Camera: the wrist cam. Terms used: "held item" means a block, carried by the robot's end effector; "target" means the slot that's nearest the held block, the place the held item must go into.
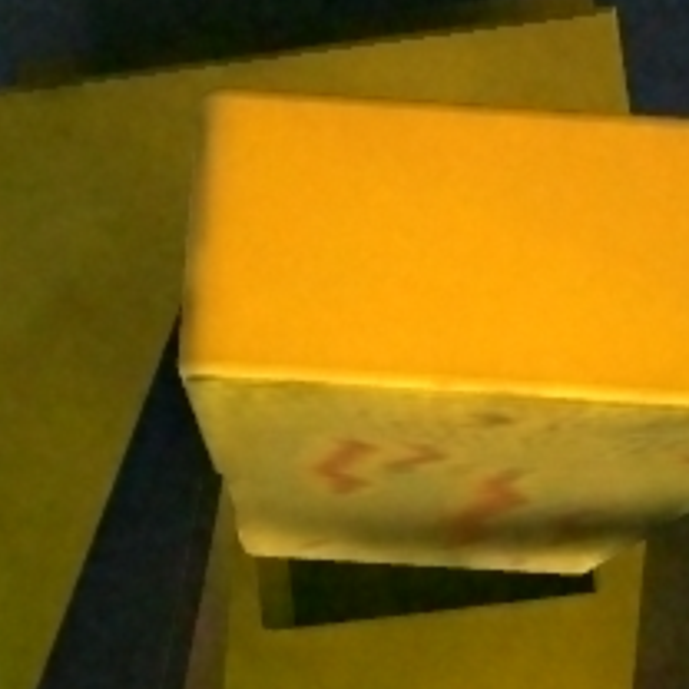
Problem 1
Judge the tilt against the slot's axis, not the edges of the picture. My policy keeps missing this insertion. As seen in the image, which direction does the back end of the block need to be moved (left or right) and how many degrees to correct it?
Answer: Left, 7 degrees
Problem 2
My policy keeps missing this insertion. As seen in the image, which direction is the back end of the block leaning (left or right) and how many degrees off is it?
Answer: Right, 7 degrees
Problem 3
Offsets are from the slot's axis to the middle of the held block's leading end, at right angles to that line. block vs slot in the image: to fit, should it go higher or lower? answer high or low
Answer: low
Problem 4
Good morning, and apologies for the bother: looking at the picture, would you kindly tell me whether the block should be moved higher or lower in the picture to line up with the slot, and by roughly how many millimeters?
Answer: Lower, by 2 mm
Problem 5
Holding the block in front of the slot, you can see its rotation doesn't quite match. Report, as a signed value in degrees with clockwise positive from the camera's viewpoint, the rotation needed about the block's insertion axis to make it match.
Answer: -10 degrees
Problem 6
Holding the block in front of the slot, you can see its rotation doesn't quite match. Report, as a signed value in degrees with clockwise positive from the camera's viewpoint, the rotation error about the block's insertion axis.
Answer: +10 degrees
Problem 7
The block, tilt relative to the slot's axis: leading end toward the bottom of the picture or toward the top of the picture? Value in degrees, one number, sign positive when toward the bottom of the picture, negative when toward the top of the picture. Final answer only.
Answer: -1
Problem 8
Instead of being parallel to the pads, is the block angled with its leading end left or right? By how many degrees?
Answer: 0 degrees
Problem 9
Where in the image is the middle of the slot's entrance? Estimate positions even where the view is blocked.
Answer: [422, 532]
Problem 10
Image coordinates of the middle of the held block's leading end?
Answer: [418, 492]
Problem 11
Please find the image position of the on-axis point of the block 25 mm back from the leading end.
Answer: [441, 444]
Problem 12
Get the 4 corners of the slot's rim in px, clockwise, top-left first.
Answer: [246, 474], [581, 433], [602, 591], [262, 632]
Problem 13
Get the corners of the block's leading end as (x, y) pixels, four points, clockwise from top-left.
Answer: [253, 409], [591, 430], [584, 575], [243, 555]
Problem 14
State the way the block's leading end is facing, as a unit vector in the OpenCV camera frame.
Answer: [-0.05, 0.15, 0.99]
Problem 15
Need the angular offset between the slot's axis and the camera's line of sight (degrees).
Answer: 7
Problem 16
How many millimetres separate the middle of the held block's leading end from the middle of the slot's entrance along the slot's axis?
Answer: Can't tell exactly when looking along the axis: roughly 1 to 18 mm. A look from the side would help.
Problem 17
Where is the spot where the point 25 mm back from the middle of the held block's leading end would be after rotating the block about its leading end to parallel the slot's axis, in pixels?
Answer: [389, 439]
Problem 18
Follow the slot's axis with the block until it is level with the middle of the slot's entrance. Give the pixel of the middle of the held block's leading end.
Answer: [429, 511]
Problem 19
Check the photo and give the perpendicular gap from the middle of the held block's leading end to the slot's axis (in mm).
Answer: 2
